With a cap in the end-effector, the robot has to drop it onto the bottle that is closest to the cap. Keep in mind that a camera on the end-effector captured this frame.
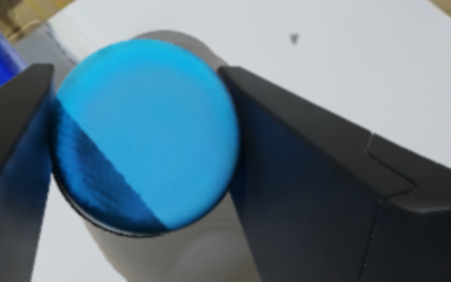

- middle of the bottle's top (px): (160, 83)
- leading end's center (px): (135, 145)
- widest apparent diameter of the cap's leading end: 180 px
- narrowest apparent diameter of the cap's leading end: 172 px
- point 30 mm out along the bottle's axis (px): (140, 2)
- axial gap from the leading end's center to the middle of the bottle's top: 8.2 mm
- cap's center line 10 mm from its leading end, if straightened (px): (127, 124)
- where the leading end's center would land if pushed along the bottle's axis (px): (141, 160)
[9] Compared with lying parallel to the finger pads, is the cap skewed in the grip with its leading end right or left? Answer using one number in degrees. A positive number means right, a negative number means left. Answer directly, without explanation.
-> -1.2
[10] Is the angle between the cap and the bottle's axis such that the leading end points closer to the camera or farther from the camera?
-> farther
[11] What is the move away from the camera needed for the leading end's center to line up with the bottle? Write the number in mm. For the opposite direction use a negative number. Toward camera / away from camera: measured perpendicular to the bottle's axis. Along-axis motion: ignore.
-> 14.6
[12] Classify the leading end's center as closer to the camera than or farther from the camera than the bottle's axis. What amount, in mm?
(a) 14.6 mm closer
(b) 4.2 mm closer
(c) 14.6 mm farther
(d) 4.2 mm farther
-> a
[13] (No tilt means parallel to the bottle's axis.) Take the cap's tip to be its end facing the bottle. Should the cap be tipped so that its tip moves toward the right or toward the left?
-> Its tip should move toward the right.
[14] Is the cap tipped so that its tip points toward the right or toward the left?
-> Its tip points toward the left.
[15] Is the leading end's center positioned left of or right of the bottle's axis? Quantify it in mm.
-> 8.1 mm left
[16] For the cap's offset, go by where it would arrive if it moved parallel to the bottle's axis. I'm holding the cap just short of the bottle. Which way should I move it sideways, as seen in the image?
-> Right.
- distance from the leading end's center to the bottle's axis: 16.7 mm
